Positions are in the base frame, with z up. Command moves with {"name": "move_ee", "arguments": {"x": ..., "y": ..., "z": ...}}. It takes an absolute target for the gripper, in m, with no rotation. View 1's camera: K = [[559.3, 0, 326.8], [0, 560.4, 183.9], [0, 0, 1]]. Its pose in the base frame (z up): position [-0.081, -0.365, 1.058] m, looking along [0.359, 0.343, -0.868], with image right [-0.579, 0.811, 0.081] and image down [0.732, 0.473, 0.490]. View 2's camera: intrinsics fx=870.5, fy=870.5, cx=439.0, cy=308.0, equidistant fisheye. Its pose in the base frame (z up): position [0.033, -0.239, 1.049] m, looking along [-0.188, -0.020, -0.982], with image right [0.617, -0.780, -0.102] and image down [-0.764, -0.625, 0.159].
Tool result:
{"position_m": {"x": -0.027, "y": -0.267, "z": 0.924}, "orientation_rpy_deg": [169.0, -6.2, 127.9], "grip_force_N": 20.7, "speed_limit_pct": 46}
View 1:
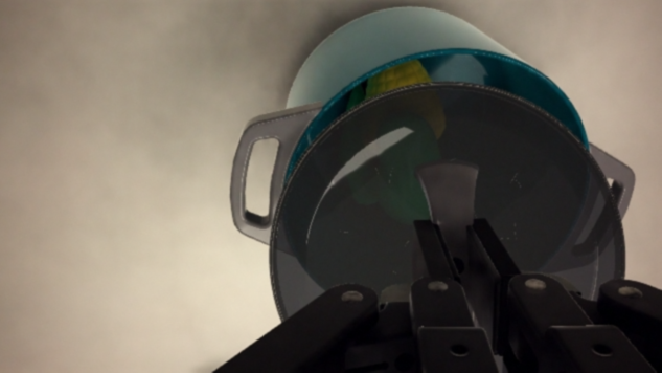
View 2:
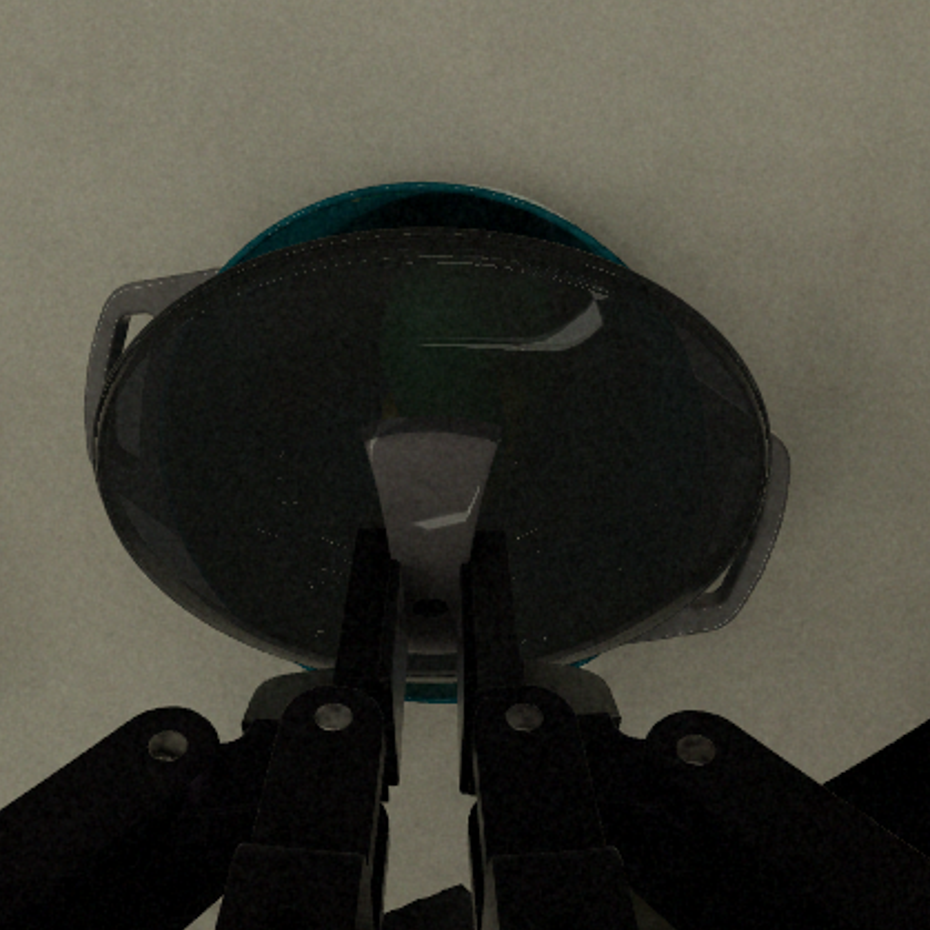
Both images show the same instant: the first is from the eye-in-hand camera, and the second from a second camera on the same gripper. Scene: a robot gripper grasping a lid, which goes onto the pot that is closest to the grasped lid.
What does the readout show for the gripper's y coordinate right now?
-0.267 m
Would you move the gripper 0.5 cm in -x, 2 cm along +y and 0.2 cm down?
{"name": "move_ee", "arguments": {"x": -0.032, "y": -0.247, "z": 0.922}}
